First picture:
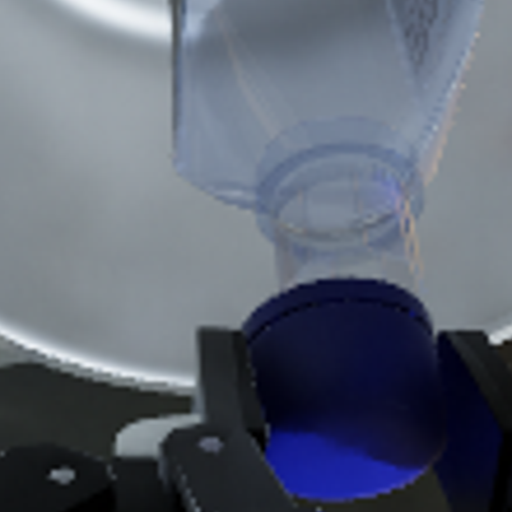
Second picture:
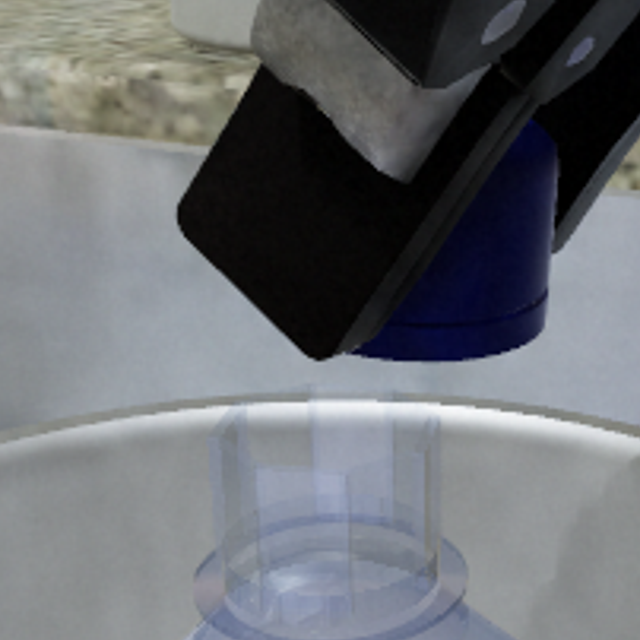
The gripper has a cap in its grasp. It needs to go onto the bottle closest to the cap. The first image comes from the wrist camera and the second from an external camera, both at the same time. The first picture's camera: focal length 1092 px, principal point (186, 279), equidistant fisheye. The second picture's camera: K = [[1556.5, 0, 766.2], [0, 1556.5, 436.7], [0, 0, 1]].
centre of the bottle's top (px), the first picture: (354, 293)
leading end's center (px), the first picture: (335, 340)
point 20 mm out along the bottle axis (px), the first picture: (368, 392)
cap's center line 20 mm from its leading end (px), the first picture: (348, 446)
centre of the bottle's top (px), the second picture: (326, 425)
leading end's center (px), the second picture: (406, 306)
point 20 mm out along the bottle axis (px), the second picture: (321, 260)
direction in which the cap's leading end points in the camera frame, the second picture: [-0.15, 0.89, 0.42]
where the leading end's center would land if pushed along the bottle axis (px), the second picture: (407, 420)
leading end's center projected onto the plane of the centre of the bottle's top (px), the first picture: (325, 269)
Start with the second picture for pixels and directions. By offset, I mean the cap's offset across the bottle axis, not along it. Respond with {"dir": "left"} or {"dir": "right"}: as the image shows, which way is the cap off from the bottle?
{"dir": "right"}
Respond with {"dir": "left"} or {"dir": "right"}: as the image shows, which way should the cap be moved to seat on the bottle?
{"dir": "left"}
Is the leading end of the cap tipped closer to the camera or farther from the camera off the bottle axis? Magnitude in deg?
farther, 1°
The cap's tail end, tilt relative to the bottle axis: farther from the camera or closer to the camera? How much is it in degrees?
closer, 1°
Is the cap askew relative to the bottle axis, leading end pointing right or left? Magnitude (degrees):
left, 3°
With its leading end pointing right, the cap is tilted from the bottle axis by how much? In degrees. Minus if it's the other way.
-3
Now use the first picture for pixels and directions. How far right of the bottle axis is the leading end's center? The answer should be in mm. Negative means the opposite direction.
-4.2
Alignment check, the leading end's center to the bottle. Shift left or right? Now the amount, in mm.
right, 4.2 mm
